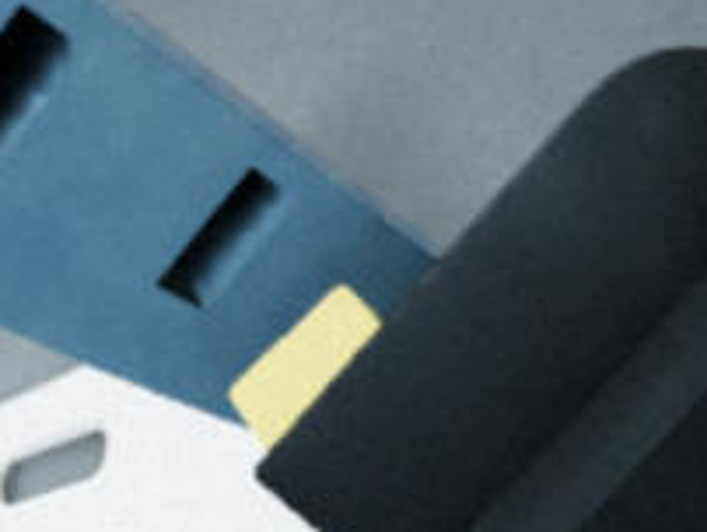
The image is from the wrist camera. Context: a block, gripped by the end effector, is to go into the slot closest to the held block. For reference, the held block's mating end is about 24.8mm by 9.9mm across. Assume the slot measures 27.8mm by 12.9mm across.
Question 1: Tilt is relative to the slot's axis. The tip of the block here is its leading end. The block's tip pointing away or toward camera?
toward
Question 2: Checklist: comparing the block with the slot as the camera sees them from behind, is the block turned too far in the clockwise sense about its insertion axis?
Yes
